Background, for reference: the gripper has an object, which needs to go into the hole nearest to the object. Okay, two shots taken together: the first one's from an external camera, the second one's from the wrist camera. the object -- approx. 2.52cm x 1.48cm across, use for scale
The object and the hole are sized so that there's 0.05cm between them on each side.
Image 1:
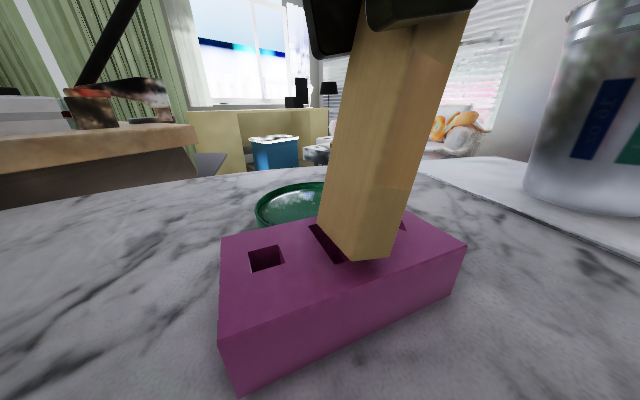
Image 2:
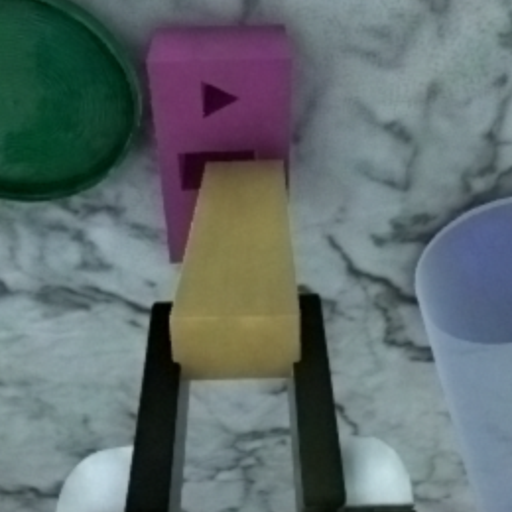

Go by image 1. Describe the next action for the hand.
Swing the object's rear end 11° to the left and 10° nearer to the camera, pivoting on its leading end. Shift the object 4.1 mm to the left and 7.9 mm further from the camera. Then guide it straight in.
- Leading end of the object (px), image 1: [348, 238]
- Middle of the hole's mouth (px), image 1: [337, 237]
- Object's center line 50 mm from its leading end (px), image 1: [389, 79]
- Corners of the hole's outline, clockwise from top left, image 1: [307, 225], [339, 218], [374, 252], [334, 265]
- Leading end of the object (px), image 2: [245, 180]
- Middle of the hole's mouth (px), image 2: [218, 170]
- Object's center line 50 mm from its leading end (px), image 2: [240, 273]
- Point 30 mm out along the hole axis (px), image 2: [217, 236]
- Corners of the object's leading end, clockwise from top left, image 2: [206, 161], [283, 159], [283, 200], [208, 202]
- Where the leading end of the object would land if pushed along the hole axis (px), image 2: [244, 170]
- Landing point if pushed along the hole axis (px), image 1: [348, 251]
